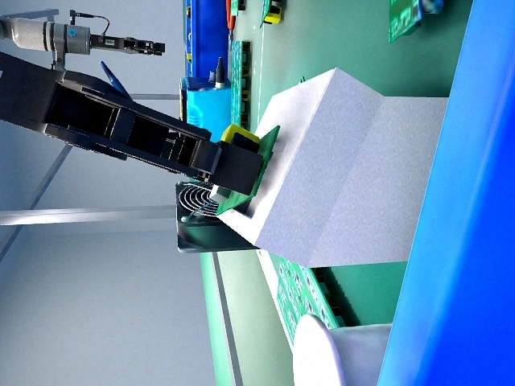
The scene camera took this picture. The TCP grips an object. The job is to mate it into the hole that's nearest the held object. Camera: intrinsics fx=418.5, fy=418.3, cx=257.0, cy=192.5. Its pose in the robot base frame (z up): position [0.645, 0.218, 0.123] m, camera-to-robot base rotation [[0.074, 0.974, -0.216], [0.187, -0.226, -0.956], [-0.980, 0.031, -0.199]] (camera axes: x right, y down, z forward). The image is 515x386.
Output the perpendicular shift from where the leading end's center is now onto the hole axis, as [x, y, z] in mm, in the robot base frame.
[-0.4, -0.2, -0.1]
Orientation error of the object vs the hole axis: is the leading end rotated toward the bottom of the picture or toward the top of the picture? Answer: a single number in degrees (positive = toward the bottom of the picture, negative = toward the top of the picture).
+1
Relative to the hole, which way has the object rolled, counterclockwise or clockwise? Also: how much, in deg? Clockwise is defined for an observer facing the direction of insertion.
counterclockwise, 20°
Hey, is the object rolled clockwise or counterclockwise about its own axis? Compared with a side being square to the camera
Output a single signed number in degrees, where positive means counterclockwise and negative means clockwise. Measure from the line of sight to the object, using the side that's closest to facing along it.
+24
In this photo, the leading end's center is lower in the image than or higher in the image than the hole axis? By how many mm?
lower, 0.3 mm
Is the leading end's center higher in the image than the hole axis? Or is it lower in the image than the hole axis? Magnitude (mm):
lower, 0.3 mm
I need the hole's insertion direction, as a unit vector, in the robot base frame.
[0.41, -0.20, -0.89]
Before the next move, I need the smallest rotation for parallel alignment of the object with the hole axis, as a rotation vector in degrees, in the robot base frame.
[1, 1, 0]
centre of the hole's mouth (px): [254, 177]
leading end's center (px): [246, 174]
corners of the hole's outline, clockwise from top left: [257, 144], [288, 140], [251, 219], [227, 206]
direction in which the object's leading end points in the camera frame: [0.85, 0.43, 0.30]
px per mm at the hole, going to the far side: 0.5
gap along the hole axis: 4.2 mm
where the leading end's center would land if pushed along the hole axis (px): [254, 178]
